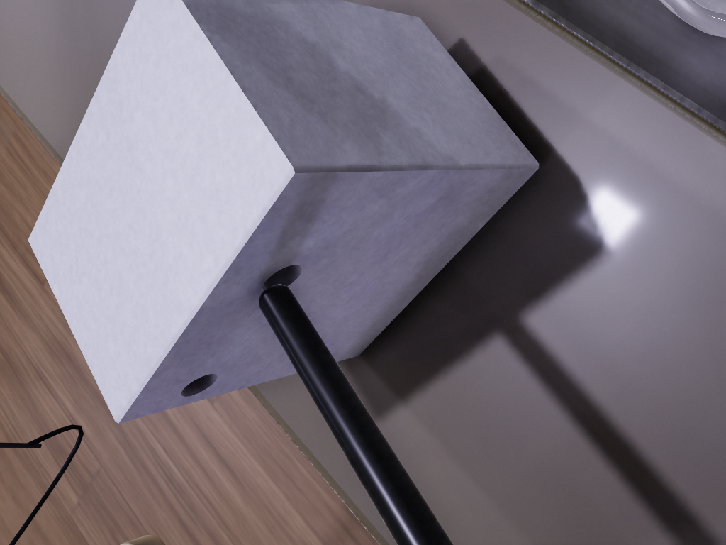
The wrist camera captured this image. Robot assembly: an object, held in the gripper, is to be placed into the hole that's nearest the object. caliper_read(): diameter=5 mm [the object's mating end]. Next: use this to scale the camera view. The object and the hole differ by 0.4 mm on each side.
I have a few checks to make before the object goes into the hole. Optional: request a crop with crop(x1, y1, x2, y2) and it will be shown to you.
crop(140, 240, 430, 530)
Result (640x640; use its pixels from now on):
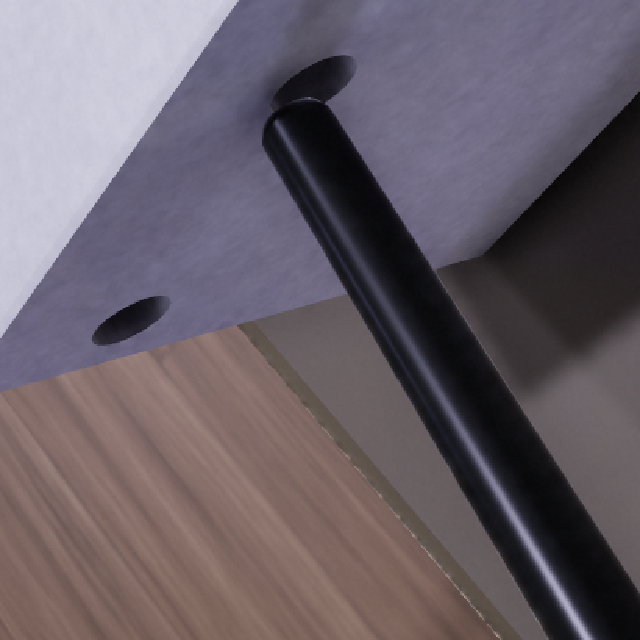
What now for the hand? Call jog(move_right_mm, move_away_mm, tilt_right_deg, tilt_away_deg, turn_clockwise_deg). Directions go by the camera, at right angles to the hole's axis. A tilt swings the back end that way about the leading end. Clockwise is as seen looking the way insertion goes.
jog(2.1, 0.7, 0, 8, 0)
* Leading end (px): [290, 117]
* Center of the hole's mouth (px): [314, 86]
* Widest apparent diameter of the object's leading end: 78 px
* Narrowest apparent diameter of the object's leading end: 39 px
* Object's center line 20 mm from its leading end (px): [458, 394]
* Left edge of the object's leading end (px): [256, 137]
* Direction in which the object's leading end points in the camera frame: [-0.51, -0.72, 0.47]
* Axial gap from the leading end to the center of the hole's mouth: 1.2 mm
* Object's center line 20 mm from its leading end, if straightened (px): [464, 406]
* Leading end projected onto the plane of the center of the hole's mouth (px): [280, 101]
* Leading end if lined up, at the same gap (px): [323, 101]
